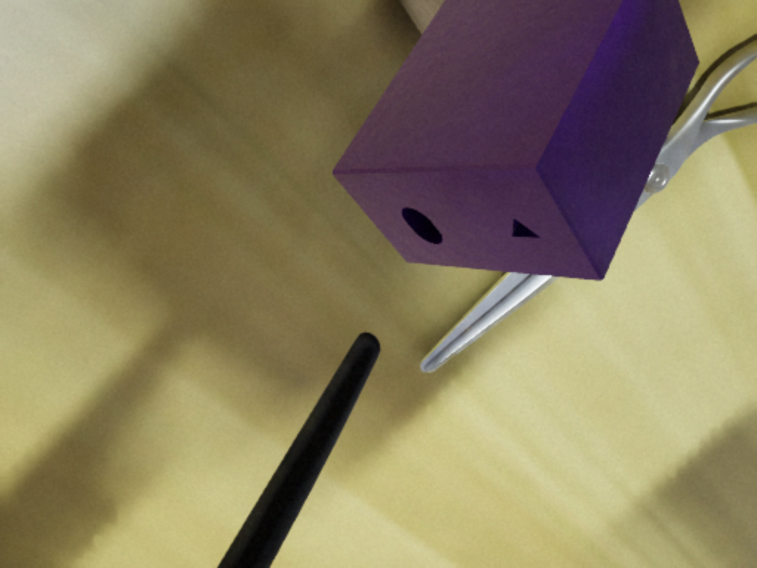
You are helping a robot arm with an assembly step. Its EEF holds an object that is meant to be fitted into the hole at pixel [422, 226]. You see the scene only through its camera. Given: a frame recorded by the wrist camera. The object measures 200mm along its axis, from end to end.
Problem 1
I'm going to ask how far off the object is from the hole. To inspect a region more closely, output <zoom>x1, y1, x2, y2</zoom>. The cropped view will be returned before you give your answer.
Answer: <zoom>160, 158, 570, 568</zoom>
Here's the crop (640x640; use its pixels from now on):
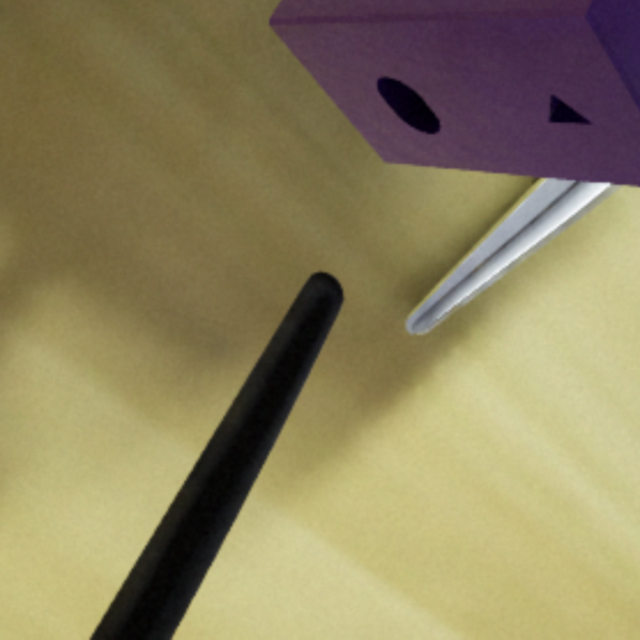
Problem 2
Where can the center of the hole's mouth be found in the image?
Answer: x=408, y=106
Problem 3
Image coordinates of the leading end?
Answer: x=333, y=277
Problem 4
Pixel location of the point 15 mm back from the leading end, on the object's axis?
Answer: x=246, y=433
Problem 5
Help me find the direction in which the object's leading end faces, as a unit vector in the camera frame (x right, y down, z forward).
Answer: [0.47, -0.81, 0.36]
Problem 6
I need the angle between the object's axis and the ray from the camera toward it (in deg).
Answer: 73
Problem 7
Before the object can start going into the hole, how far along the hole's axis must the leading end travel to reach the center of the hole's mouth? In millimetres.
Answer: 15 mm
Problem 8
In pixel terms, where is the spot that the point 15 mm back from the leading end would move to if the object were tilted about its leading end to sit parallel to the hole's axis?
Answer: x=245, y=432
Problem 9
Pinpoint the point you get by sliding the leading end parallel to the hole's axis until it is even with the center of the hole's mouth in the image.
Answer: x=409, y=143
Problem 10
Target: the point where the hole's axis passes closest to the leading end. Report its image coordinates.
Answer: x=327, y=247
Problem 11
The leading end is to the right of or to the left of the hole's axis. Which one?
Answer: right
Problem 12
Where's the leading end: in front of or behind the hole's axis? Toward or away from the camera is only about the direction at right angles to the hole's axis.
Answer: behind
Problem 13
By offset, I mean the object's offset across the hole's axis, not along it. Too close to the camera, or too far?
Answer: Too far.
